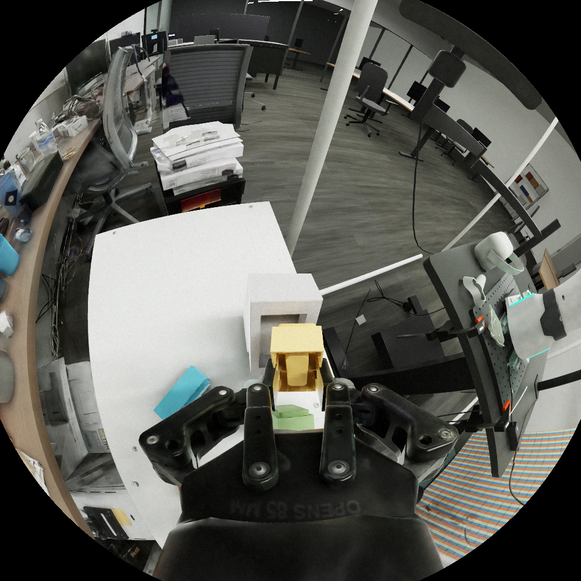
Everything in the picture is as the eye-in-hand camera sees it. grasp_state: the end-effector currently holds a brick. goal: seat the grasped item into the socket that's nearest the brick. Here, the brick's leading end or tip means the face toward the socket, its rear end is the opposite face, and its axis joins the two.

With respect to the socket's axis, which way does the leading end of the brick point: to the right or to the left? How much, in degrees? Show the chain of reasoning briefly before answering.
Leading end at [296, 347]
20 mm back along its center line: [297, 370]
If it were straight, that would be at [302, 369]
The difference has a component of 5.5 px to the left
At about 1.41 px/mm, that's 5.5 / 1.41 = 3.9 mm
Its rear end leans asin(3.9 / 20) = 11° that way, so its leading end points to the right
Answer: 11° right
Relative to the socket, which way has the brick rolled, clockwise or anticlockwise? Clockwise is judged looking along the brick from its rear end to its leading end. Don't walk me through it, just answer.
anticlockwise
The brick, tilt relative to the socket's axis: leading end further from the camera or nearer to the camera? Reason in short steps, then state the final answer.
Leading end at [296, 347]
20 mm back along its center line: [297, 370]
If it were straight, that would be at [302, 369]
The difference has a component of 0.6 px further from the camera
At about 0.7 px/mm, that's 0.6 / 0.7 = 0.9 mm
Its rear end leans asin(0.9 / 20) = 3° that way, so its leading end points nearer to the camera
Answer: nearer
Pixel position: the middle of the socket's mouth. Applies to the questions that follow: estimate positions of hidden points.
[280, 344]
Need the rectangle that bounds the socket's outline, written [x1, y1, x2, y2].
[258, 313, 307, 368]
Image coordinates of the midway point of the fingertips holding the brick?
[297, 368]
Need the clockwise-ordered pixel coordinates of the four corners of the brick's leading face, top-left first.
[276, 323], [316, 322], [312, 365], [281, 365]
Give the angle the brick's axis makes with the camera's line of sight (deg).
57
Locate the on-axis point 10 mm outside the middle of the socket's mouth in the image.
[282, 354]
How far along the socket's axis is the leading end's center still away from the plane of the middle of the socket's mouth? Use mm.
6.2 mm
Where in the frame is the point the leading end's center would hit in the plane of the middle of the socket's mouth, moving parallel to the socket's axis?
[295, 341]
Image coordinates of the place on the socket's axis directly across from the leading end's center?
[281, 350]
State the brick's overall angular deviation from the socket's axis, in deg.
11
